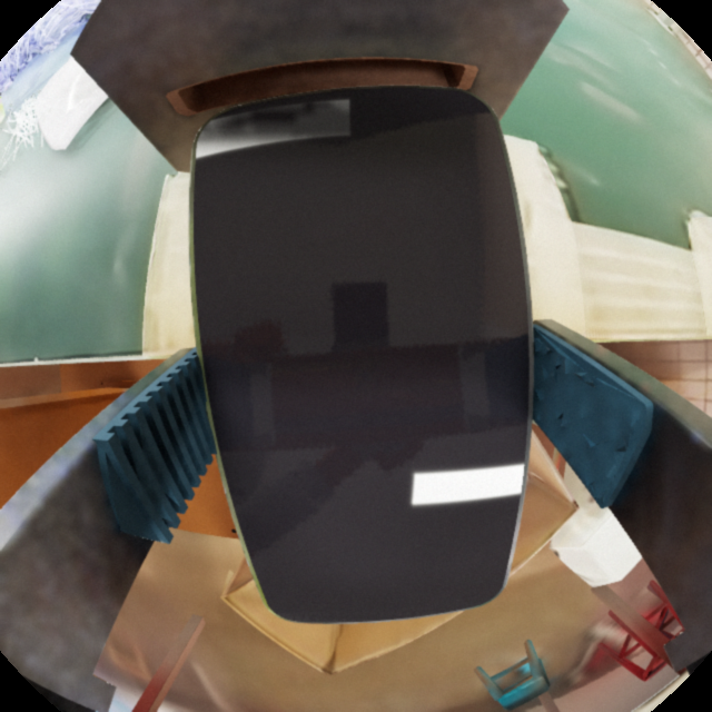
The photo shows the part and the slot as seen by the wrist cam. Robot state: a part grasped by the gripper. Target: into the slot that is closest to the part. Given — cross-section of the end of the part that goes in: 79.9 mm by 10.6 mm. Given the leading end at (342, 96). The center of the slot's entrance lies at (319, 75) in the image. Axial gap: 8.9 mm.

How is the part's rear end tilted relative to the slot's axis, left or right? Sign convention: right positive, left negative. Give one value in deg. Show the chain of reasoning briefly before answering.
Leading end at (342, 96)
50 mm back along its center line: (359, 273)
If it were straight, that would be at (355, 266)
The difference has a component of 5.2 px right
At about 4.63 px/mm, that's 5.2 / 4.63 = 1.1 mm
Its rear end leans asin(1.1 / 50) = 1° that way, so its leading end points left
Answer: 1
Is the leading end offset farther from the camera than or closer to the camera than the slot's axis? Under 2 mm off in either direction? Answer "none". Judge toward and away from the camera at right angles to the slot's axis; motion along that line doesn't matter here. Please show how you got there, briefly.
Leading end at (342, 96), slot at (319, 75)
Gap along the axis ≈ 8.9 mm
Pushed straight in, it lands at (340, 77)
Its miss has a component of 3.0 px farther from the camera
Scale that way ≈ 2.48 px/mm
Offset = 3.0 / 2.48 = 1.2 mm
Answer: none
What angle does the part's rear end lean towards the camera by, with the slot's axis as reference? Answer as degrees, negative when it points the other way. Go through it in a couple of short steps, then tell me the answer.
Leading end at (342, 96)
50 mm back along its center line: (359, 273)
If it were straight, that would be at (355, 266)
The difference has a component of 8.4 px farther from the camera
At about 1.28 px/mm, that's 8.4 / 1.28 = 6.6 mm
Its rear end leans asin(6.6 / 50) = 8° that way, so its leading end points closer to the camera
Answer: -8
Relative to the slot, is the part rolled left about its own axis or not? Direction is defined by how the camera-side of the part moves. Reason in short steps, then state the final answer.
Across its leading end, its midline runs from (218, 119) to (467, 97)
Matched to the slot, that would run from (217, 117) to (466, 99)
So it's rolled about 2° left
Answer: yes
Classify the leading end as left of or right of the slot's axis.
right
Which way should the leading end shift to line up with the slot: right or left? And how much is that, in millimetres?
left, 5.8 mm
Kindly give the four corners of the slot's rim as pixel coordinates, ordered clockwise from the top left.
(176, 91), (466, 65), (456, 91), (191, 114)
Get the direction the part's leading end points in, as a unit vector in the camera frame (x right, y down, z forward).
[-0.09, -0.99, -0.12]
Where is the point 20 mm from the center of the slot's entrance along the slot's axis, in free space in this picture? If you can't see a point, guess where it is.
(320, 122)
